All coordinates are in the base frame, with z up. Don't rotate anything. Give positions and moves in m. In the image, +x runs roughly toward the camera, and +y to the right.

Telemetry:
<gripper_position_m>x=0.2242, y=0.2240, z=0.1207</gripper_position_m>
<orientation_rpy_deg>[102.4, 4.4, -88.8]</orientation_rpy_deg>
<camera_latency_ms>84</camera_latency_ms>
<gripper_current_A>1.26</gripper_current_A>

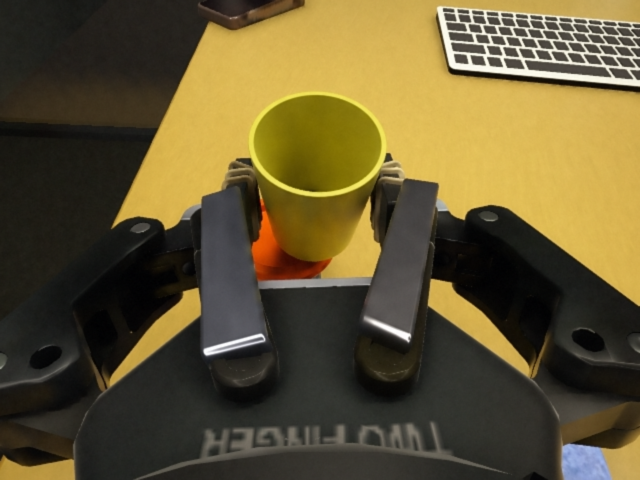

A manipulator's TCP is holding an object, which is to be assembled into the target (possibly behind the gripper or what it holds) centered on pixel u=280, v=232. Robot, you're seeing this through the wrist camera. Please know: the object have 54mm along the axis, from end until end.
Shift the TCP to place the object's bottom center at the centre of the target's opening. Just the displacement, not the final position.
x=-0.0024, y=-0.0147, z=-0.0078
